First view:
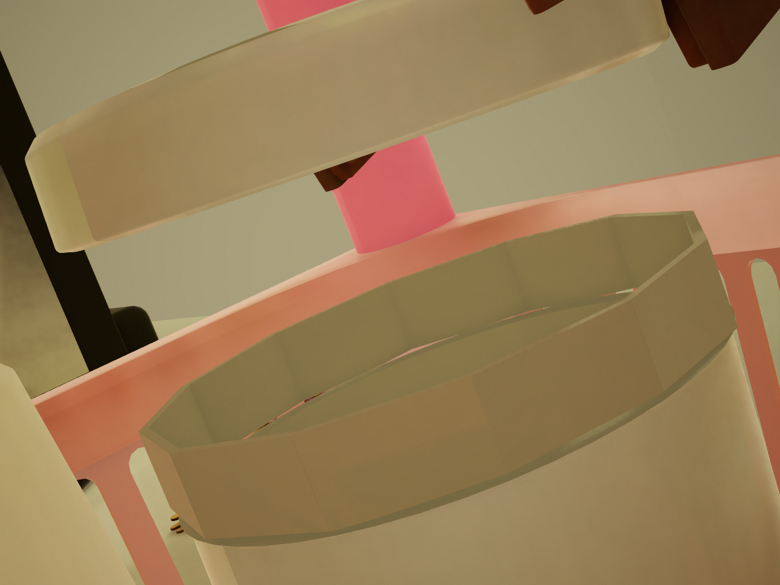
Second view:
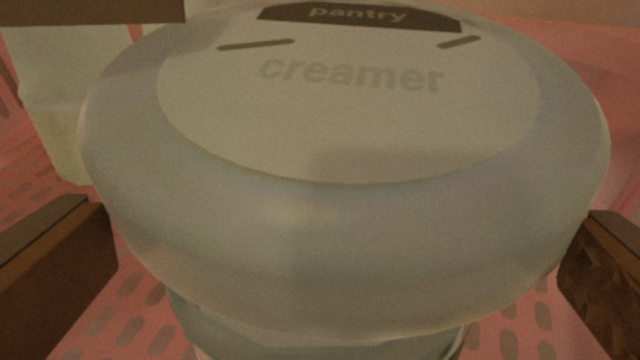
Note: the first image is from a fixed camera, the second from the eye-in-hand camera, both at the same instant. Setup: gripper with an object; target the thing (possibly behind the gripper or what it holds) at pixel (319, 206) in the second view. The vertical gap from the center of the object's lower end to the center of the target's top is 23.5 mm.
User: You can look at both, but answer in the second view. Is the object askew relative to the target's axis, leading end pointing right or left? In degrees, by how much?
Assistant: 1° left
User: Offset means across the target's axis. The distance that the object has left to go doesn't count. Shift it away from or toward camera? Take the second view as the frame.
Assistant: Away
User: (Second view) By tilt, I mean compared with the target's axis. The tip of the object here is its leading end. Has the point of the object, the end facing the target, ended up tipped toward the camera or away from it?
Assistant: Away from it
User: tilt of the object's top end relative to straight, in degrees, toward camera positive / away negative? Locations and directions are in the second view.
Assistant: +3°
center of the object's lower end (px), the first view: (363, 152)
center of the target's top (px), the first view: (419, 319)
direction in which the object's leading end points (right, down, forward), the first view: [0.33, 0.94, 0.12]
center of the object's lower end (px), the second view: (340, 142)
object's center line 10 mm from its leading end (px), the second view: (341, 100)
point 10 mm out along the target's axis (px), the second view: (318, 174)
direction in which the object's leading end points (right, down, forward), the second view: [0.00, 0.75, 0.66]
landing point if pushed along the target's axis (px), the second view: (338, 225)
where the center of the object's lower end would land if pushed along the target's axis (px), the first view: (422, 306)
